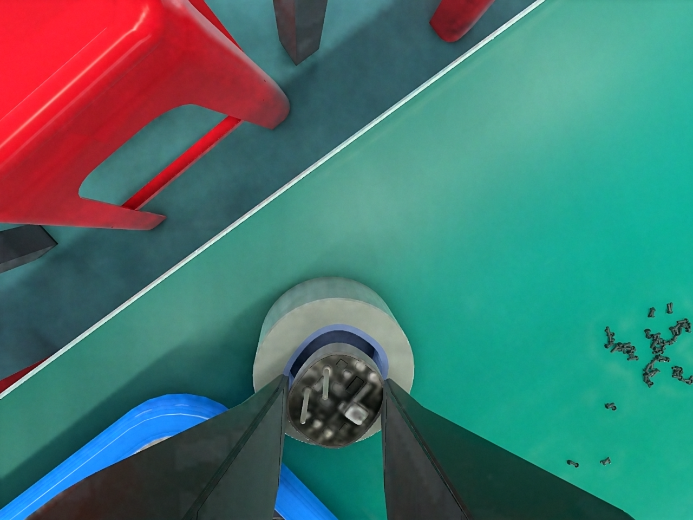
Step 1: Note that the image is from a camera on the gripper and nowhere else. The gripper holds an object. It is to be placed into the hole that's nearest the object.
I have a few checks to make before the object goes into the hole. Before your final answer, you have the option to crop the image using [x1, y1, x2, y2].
[260, 250, 440, 430]
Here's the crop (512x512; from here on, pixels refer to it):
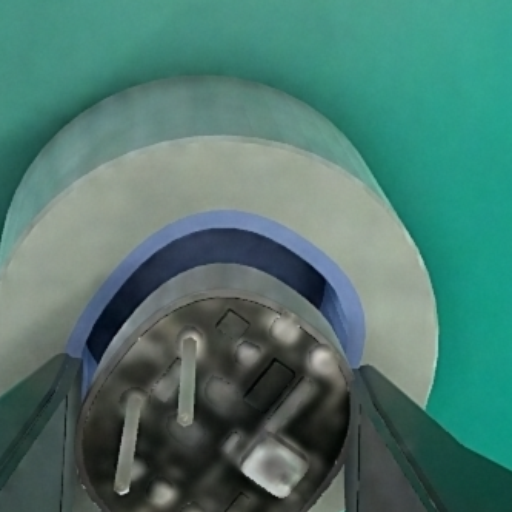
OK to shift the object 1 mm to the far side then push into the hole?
No. That move goes the wrong way. Swing the object's rear end 4° right and 5° to the far side, pivoting on its leading end. Move the object 1 mm to the near side. Then slide it straight in.
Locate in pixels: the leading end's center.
[216, 383]
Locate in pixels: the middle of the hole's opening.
[214, 358]
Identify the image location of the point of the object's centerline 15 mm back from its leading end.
[216, 453]
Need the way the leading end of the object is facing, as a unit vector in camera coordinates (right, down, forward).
[-0.02, -0.14, 0.99]
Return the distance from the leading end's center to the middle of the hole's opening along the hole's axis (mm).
4
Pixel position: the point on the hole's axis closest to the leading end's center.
[217, 377]
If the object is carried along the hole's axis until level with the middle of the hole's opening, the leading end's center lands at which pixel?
[213, 363]
